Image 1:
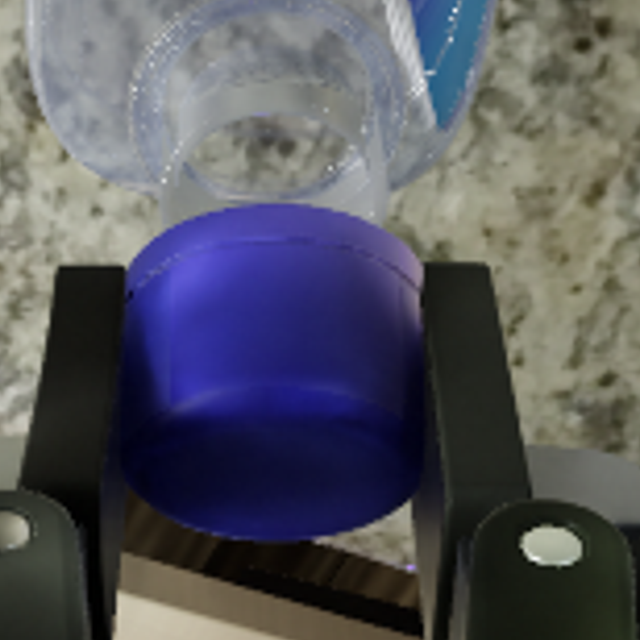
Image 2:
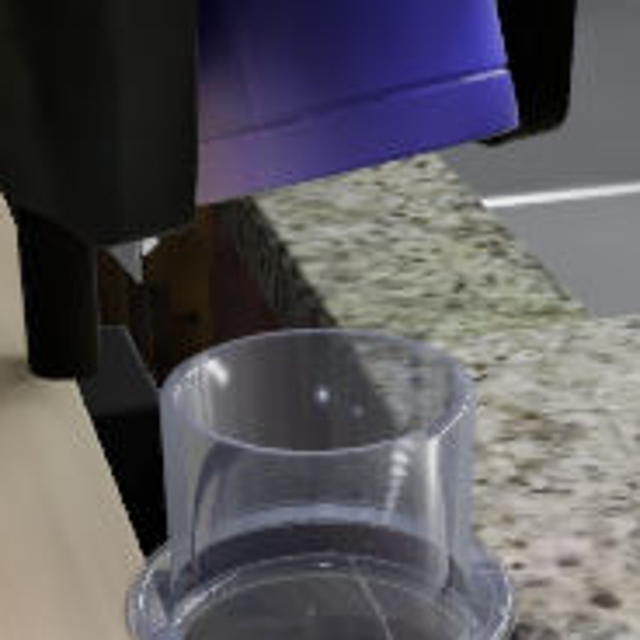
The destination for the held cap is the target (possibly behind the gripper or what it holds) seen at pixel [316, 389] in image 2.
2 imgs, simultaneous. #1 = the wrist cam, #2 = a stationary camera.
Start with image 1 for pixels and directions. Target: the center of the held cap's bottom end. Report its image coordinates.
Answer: (274, 294)
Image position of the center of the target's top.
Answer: (273, 201)
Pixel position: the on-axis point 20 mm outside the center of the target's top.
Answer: (278, 308)
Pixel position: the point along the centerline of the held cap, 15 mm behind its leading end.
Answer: (274, 422)
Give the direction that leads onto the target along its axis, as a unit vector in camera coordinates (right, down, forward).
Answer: [0.03, -0.60, 0.80]
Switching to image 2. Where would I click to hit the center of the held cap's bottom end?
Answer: (317, 174)
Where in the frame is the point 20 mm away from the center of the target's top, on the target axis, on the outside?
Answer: (314, 141)
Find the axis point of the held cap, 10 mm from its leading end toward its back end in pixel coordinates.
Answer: (288, 38)
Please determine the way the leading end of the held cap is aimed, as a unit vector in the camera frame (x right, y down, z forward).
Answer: [0.22, 0.95, 0.24]
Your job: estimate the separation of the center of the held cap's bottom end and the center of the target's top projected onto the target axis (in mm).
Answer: 17 mm
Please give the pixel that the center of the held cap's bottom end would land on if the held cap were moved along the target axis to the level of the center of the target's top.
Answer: (319, 387)
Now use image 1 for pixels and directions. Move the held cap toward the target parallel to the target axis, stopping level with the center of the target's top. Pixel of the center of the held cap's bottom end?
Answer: (270, 202)
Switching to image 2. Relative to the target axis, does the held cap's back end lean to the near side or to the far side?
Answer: far side
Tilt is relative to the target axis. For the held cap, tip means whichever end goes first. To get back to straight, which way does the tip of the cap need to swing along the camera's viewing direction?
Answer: Away from the camera
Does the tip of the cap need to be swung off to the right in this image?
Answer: No.
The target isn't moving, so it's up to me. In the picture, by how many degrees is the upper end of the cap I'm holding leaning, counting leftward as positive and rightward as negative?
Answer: 12°
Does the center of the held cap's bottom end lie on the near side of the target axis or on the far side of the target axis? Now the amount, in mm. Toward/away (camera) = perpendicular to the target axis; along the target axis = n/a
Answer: 0 mm
